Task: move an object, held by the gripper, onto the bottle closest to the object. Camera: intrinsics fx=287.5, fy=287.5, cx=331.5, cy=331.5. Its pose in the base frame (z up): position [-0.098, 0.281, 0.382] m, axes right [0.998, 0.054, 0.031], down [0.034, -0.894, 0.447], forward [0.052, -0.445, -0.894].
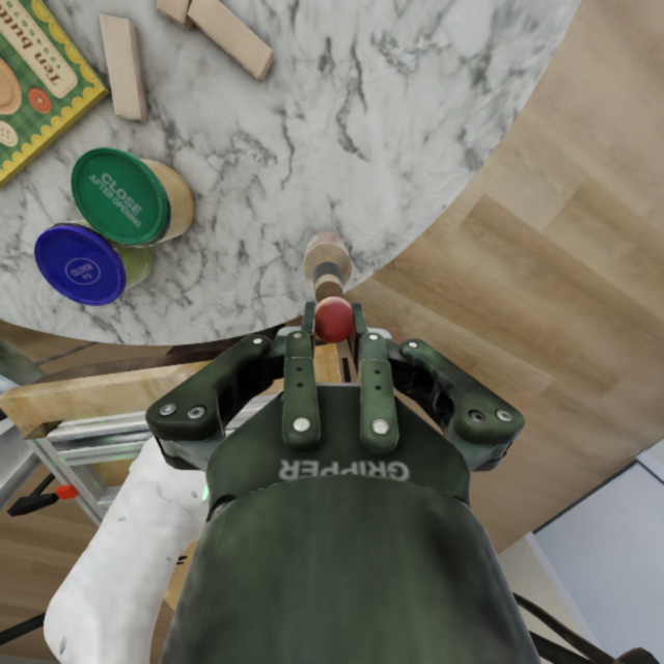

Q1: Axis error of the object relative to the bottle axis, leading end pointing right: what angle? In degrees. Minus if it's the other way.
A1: -1
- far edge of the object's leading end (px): (334, 334)

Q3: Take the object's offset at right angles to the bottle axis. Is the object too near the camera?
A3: No

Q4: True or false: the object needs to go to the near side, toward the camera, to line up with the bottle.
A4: True
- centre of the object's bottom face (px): (333, 315)
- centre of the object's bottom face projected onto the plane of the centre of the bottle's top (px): (331, 297)

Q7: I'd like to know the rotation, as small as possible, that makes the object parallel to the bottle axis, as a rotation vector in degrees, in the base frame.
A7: [9, 0, 0]

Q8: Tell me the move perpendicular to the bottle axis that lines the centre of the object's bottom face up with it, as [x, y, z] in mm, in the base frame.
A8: [-2.1, 2.2, 0.0]
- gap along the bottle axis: 34.4 mm

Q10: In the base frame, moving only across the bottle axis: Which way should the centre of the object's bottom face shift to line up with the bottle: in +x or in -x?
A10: -x
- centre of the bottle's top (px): (329, 294)
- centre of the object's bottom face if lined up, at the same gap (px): (330, 312)

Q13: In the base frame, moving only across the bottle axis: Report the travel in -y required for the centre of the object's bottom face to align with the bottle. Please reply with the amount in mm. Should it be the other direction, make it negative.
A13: -2.2

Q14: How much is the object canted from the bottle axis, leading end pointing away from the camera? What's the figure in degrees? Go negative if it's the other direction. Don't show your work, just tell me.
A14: 9
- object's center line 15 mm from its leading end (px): (334, 321)

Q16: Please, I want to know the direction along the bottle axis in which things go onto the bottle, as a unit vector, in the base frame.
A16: [0.00, 0.00, -1.00]
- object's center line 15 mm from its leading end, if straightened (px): (334, 325)
